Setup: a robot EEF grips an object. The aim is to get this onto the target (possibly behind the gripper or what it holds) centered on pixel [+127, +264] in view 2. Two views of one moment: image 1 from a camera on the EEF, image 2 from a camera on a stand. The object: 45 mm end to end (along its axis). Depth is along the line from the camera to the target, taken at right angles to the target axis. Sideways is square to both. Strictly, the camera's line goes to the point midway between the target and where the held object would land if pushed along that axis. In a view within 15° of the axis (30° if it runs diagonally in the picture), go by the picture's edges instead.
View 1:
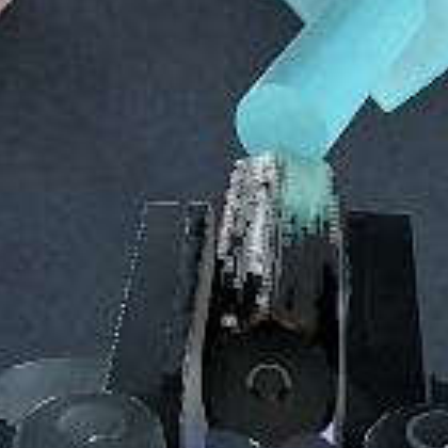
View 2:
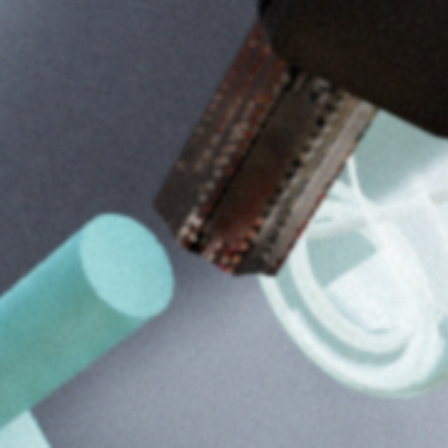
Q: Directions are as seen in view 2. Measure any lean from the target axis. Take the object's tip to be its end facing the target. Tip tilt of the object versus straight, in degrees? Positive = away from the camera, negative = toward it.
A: -10°
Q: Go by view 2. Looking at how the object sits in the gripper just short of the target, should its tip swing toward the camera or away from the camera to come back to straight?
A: Its tip should swing 10° away from the camera.
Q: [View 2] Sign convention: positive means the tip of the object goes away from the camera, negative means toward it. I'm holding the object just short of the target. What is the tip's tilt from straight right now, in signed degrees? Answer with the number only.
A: -10
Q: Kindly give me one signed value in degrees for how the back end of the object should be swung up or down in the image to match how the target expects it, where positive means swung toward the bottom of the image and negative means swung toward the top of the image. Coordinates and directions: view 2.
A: +18°
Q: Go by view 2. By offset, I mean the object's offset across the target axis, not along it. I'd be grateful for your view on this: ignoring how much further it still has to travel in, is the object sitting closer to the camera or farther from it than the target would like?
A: farther
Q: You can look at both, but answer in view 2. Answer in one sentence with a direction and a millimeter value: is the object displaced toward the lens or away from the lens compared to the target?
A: It is displaced 5.8 mm away from the lens.
